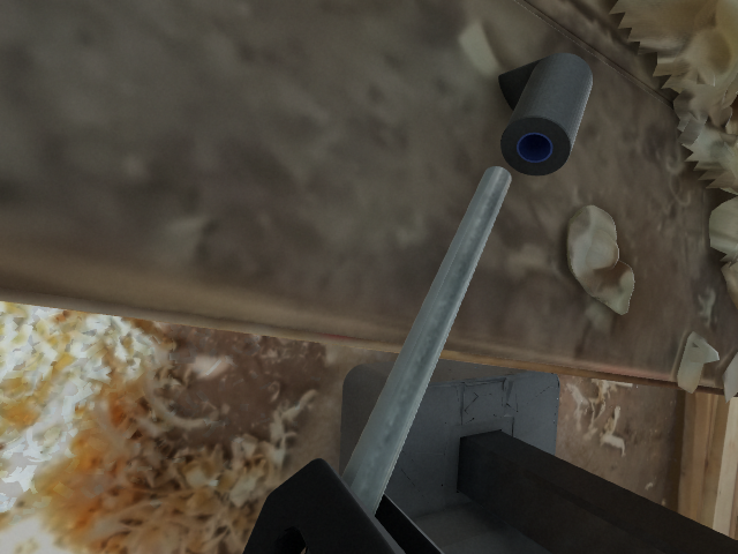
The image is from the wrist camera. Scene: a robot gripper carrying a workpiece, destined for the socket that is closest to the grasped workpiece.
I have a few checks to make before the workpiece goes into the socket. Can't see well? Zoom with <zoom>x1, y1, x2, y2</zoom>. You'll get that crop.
<zoom>430, 80, 590, 240</zoom>
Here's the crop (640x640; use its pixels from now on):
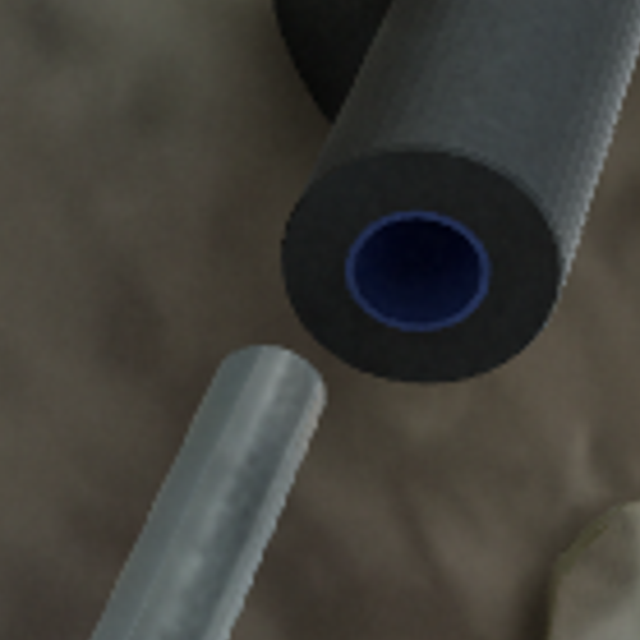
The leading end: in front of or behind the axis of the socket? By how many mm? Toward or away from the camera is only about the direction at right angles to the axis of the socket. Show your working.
Leading end at (271, 384), socket at (416, 272)
Gap along the axis ≈ 12.5 mm
Pushed straight in, it lands at (313, 291)
Its miss has a component of 51.5 px away from the viewer
Scale that way ≈ 11.02 px/mm
Offset = 51.5 / 11.02 = 4.7 mm
=> behind, 4.7 mm
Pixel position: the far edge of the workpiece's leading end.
(255, 425)
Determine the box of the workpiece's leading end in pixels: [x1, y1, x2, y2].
[217, 338, 327, 428]
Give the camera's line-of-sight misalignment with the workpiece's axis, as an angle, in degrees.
39°
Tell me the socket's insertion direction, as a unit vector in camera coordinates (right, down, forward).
[0.42, -0.71, 0.56]
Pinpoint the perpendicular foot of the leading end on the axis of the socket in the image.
(378, 368)
